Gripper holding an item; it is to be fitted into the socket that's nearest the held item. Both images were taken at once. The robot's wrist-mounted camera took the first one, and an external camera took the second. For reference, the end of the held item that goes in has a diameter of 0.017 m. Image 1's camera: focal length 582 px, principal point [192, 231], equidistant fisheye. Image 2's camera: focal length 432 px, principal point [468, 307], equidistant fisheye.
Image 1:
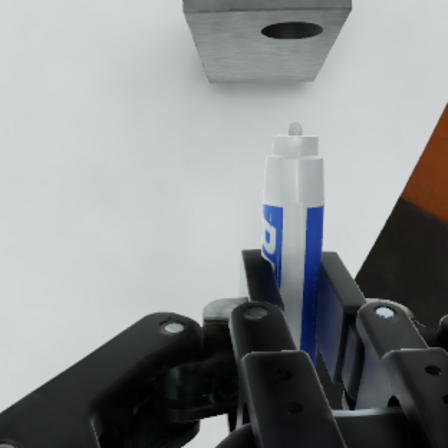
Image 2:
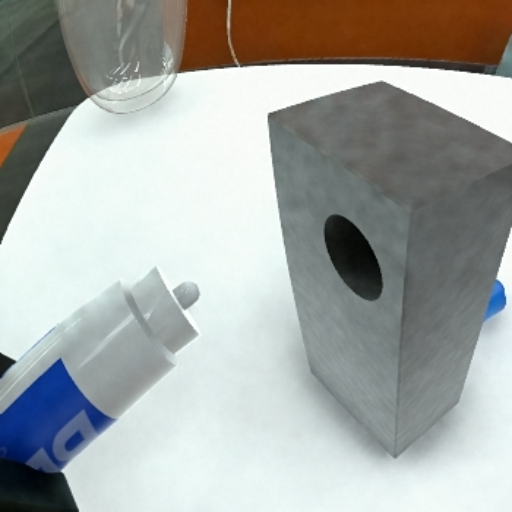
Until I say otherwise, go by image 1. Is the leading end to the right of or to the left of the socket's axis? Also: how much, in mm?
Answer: 0 mm
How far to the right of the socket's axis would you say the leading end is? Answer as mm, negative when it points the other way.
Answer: 0
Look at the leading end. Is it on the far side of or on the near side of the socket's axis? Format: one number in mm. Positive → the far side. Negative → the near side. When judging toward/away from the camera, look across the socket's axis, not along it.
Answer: -12
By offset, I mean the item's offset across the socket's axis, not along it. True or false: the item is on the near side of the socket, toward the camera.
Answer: True
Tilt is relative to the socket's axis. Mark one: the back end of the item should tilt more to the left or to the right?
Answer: right
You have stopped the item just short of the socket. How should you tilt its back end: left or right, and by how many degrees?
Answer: Right, 2.9°
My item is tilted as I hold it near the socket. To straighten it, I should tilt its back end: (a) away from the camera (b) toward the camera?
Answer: b
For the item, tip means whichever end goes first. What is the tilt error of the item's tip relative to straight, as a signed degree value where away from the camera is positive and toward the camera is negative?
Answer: -8.2°
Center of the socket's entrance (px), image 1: [292, 31]
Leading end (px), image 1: [295, 121]
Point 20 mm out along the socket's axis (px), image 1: [295, 96]
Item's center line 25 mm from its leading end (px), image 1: [293, 213]
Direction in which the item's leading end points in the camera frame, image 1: [0.00, -0.98, -0.20]
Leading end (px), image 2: [197, 286]
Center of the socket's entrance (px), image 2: [351, 258]
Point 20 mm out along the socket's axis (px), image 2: [263, 311]
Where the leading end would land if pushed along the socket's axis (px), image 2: [346, 207]
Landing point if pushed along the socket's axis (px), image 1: [290, 19]
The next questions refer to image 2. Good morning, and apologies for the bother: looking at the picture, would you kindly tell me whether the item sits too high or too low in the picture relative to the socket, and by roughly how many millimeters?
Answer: Too high, by 9 mm
